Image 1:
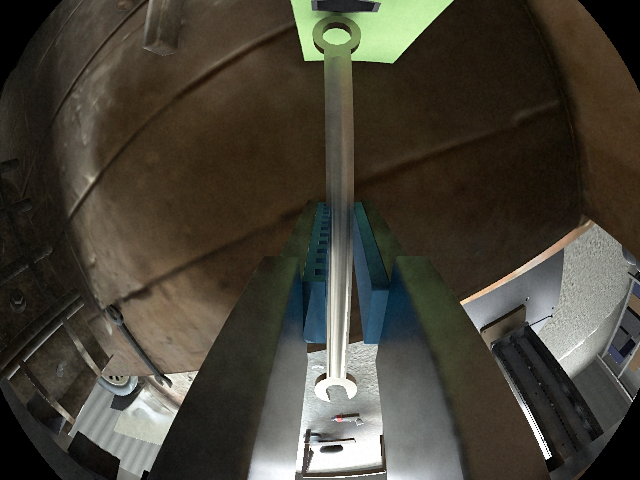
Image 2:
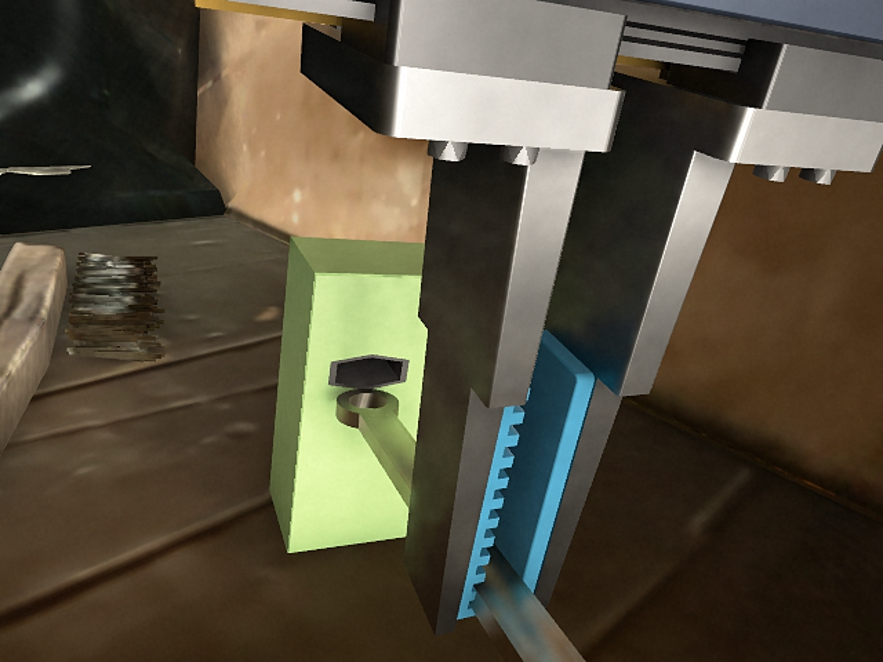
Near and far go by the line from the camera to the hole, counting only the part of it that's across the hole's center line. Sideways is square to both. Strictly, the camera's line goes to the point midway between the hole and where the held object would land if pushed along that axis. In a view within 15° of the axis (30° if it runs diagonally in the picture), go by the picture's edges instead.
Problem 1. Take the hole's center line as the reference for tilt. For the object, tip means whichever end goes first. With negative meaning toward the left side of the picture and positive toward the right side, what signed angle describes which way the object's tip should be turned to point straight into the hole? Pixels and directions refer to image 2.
+2.5°

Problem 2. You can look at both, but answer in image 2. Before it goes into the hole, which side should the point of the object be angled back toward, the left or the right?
It should be angled back toward the right.

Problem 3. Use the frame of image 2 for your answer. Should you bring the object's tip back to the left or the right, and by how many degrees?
The right, 2.5°

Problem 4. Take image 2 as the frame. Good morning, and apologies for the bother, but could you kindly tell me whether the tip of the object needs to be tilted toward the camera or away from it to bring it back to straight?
Toward

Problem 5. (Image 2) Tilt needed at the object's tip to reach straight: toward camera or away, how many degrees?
Toward, 4.9°

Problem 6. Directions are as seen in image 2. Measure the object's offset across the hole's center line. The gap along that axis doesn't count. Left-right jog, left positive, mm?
-6.0 mm

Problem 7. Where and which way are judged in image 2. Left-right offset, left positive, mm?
6.0 mm

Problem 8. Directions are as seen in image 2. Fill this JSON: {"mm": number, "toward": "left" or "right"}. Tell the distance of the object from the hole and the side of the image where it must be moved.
{"mm": 6.0, "toward": "right"}

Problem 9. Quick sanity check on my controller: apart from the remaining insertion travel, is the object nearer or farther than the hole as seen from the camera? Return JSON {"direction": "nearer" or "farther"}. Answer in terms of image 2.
{"direction": "farther"}

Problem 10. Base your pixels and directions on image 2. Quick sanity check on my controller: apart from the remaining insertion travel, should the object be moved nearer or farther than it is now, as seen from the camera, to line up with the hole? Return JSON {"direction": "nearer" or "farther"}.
{"direction": "nearer"}
